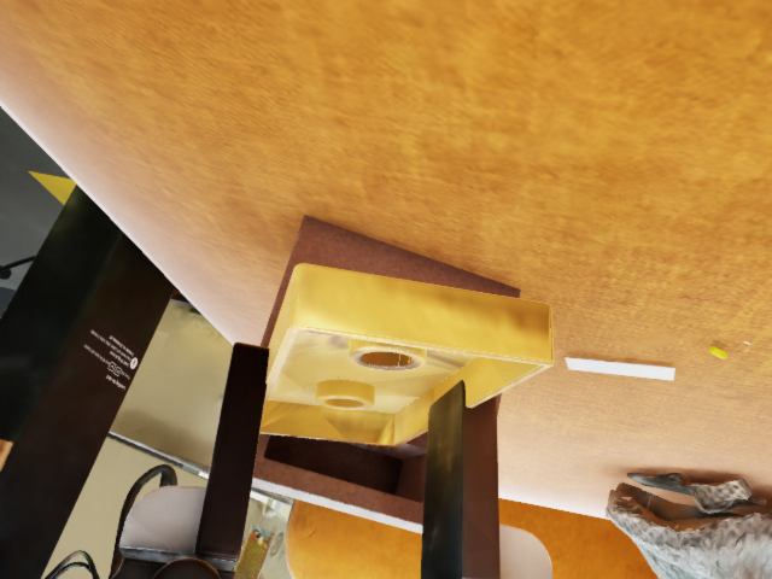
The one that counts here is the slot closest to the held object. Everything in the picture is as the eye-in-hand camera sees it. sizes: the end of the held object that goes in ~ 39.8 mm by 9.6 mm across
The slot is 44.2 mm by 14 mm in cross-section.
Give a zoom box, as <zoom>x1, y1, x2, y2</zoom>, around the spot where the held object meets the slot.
<zoom>90, 169, 500, 579</zoom>
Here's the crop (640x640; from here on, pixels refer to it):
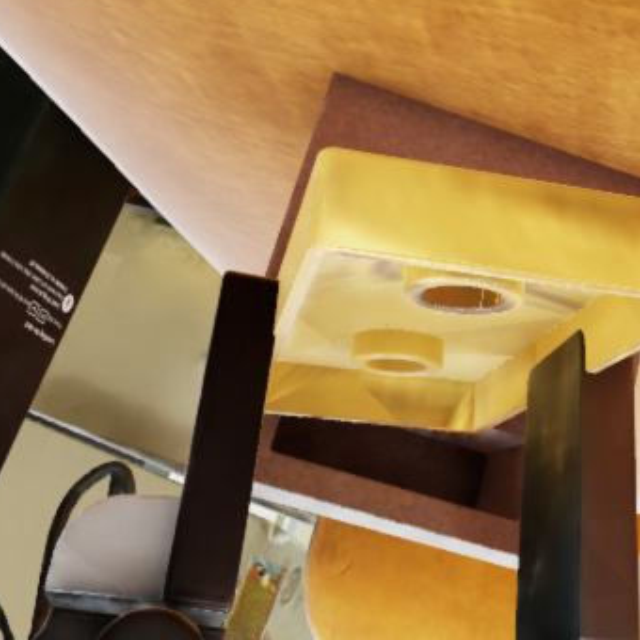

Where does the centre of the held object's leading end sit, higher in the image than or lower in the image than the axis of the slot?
higher

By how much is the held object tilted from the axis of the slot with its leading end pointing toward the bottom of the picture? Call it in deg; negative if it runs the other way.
3

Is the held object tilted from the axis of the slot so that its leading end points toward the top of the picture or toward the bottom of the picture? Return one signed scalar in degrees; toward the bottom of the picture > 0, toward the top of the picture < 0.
3

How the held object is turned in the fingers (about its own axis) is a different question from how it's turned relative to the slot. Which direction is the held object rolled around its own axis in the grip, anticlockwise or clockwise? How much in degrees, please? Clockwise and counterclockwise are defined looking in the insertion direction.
anticlockwise, 2 degrees

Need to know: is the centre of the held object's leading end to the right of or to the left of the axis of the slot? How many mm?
left, 7.7 mm

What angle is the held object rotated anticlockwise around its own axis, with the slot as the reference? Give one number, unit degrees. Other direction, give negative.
10

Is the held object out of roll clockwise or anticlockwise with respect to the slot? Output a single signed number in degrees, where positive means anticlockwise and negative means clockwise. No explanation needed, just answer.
10

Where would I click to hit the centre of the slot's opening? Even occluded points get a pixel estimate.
(407, 445)

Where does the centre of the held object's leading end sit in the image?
(367, 394)

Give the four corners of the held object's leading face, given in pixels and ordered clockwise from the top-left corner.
(251, 352), (482, 378), (479, 435), (243, 411)

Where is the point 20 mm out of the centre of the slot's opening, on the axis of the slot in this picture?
(434, 434)

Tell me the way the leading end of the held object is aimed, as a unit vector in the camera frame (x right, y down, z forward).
[-0.25, 0.36, 0.90]

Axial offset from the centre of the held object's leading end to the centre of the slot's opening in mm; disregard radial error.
Unclear when looking along the axis: about 1 to 20 mm. A side view would help.

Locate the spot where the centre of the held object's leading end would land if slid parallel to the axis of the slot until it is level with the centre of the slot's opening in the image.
(364, 396)
